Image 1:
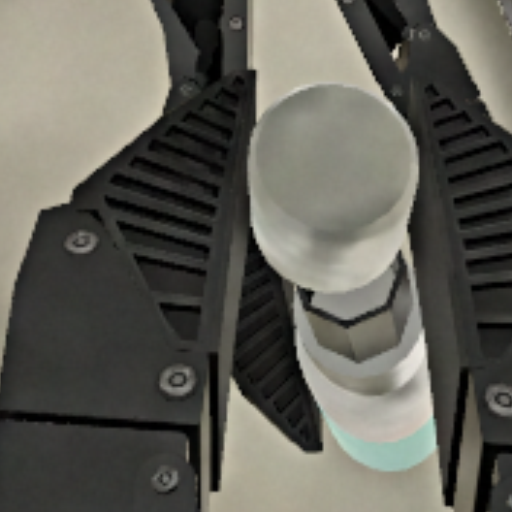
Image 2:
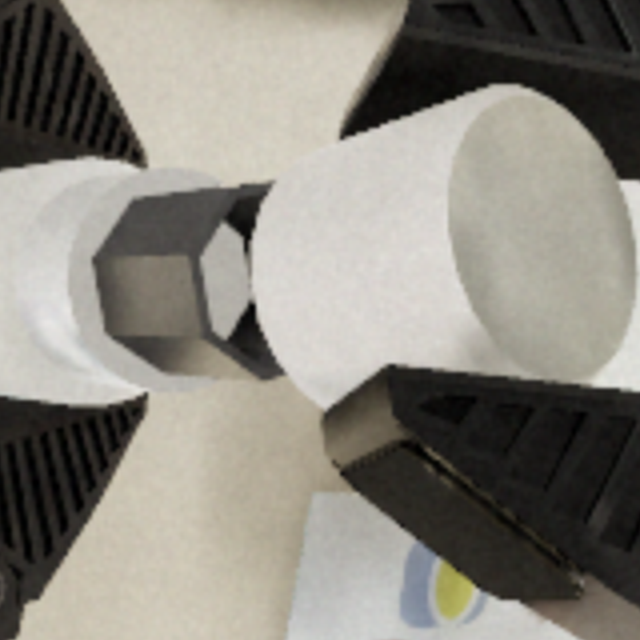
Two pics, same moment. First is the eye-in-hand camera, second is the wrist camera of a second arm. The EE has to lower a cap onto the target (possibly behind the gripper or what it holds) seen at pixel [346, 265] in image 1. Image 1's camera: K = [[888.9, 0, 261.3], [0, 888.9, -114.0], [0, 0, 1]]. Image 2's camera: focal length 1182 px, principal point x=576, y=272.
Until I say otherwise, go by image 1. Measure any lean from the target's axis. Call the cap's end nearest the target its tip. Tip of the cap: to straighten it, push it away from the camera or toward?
Toward

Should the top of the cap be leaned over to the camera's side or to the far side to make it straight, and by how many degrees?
To the far side, 4 degrees.

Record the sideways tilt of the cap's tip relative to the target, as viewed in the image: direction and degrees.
Left, 9°

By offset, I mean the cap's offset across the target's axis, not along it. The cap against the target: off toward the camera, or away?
away
